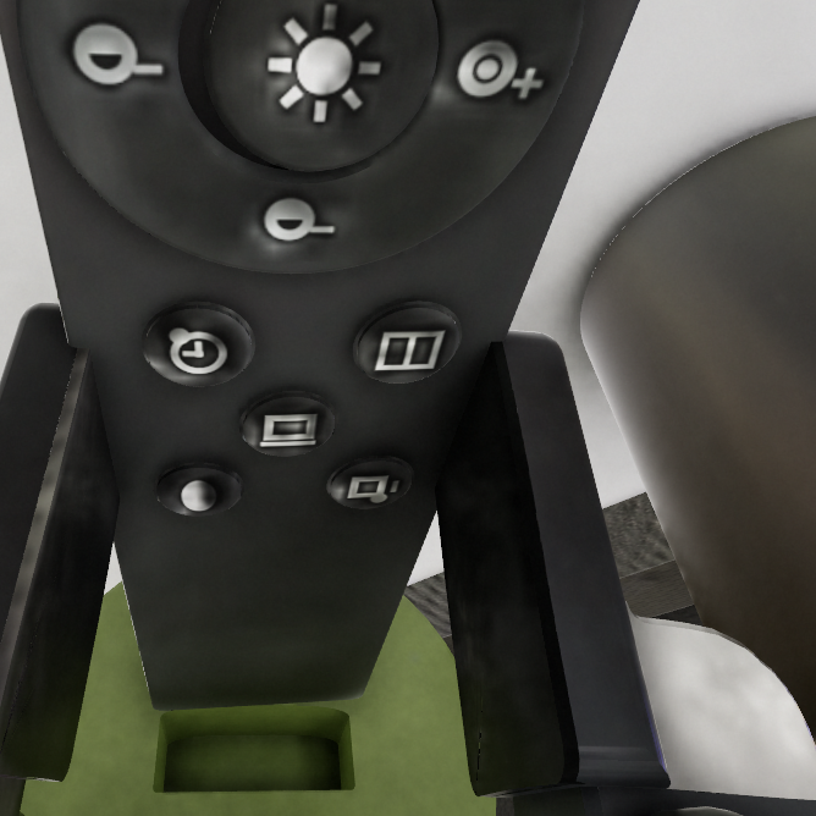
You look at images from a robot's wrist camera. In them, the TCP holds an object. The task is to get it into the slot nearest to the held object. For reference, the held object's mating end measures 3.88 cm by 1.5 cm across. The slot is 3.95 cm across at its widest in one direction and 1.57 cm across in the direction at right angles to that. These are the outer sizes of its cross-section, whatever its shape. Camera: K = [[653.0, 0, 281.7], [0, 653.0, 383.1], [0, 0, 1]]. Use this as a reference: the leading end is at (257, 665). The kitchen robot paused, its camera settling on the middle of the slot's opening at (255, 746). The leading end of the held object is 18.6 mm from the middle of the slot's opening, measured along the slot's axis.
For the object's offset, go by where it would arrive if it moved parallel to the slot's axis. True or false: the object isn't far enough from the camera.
False
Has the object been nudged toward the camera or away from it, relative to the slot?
Away from it
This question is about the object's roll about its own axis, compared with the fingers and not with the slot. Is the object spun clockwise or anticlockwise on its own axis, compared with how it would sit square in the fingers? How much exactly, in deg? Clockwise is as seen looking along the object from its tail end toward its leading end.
5° anticlockwise
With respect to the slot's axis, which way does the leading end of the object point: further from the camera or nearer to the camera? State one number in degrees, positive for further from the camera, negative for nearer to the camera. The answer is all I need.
-1
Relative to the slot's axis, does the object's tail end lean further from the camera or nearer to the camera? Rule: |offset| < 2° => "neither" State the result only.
neither
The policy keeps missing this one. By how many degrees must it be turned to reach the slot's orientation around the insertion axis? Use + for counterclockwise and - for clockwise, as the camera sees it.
-3°
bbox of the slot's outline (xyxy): [152, 705, 355, 792]
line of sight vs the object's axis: 22°
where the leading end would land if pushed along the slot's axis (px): (255, 699)
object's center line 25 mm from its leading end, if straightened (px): (261, 607)
